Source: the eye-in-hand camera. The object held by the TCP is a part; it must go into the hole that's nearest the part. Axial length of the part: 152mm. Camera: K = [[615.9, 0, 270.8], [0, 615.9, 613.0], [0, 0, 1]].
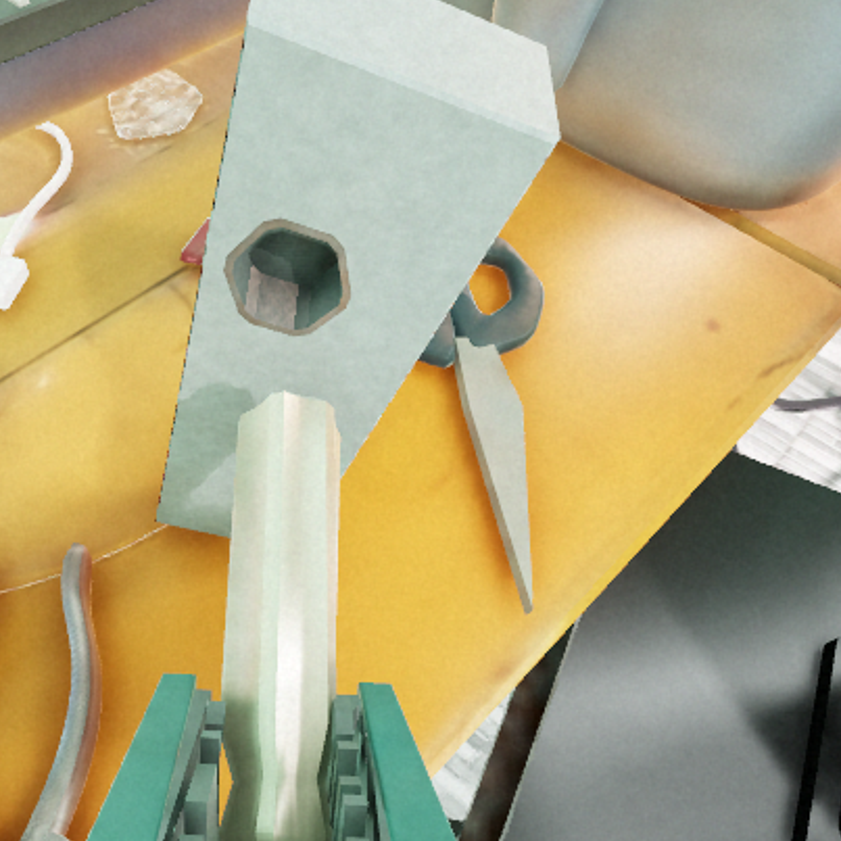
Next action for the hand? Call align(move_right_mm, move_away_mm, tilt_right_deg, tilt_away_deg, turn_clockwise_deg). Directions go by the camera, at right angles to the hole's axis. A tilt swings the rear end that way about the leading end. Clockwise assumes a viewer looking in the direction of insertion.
align(-2.6, -7.7, -3, 1, 0)
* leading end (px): [290, 414]
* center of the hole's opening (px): [288, 283]
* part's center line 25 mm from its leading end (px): [287, 555]
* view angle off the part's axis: 48.2°
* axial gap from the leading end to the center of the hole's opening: 19.1 mm
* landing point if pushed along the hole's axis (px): [299, 325]
